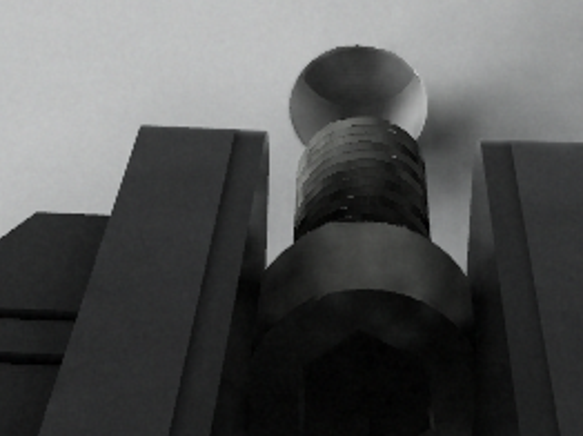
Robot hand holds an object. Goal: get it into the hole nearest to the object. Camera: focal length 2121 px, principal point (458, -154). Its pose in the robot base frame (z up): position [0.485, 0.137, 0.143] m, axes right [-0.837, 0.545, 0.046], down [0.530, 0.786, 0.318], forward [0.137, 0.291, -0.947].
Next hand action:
Swing the object's back end 2.9° to the far side, pivoting on its leading end. Shift the object 2 mm to the near side. Then push it straight in.

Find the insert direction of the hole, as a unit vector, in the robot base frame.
[0.00, 0.00, -1.00]

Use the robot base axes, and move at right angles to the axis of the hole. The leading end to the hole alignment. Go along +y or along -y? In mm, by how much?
-y, 1 mm

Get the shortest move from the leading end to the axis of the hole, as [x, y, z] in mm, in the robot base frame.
[-0.7, -1.4, 0.0]

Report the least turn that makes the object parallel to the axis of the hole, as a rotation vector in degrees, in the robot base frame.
[-2, 2, 0]
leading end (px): (361, 170)
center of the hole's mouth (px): (358, 108)
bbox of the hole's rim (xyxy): [291, 46, 425, 168]
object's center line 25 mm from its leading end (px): (363, 368)
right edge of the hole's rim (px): (425, 107)
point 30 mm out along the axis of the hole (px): (359, 354)
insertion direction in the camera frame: [-0.05, -0.32, 0.95]
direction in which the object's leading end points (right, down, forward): [-0.05, -0.27, 0.96]
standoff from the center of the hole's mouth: 6 mm
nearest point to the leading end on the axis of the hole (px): (358, 148)
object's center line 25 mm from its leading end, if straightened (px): (362, 389)
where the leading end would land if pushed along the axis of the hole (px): (361, 129)
